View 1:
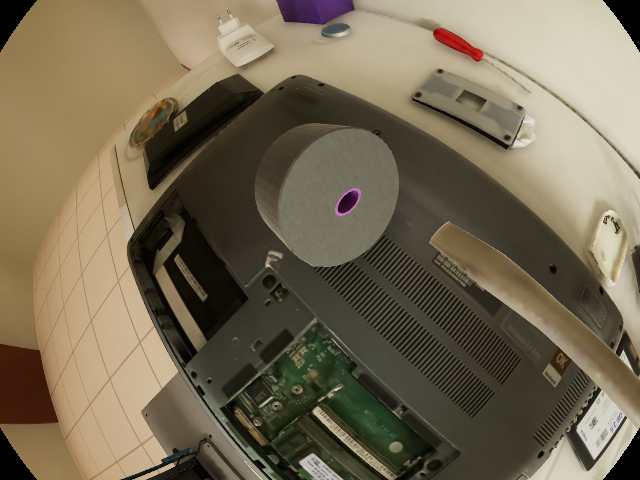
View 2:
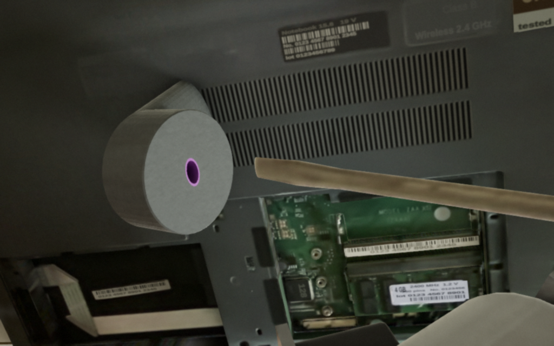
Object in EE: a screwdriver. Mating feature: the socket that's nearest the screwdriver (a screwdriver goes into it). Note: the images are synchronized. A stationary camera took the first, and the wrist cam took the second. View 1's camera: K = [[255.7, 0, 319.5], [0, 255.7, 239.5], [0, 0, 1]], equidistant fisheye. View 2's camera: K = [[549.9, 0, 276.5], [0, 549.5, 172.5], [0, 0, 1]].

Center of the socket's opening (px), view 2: (192, 172)
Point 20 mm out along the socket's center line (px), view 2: (231, 175)
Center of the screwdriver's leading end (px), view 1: (438, 231)
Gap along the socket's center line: 33.1 mm
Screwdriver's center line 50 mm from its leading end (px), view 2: (393, 185)
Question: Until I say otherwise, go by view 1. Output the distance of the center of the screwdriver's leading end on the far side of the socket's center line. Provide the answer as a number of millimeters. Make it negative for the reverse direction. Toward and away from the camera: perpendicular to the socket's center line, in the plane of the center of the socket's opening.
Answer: 1.2
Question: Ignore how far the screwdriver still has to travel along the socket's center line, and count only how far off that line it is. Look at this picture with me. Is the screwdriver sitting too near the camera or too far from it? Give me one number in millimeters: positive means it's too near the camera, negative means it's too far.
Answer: -1.2 mm
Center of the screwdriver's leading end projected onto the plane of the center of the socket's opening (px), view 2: (188, 162)
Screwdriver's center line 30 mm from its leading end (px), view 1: (541, 306)
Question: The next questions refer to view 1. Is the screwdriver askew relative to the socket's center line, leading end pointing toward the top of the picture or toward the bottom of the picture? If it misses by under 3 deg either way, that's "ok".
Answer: Up
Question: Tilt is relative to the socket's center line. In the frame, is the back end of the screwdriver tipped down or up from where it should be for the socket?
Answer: down
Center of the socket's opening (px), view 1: (348, 202)
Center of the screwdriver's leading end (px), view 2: (256, 167)
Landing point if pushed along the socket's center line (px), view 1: (356, 191)
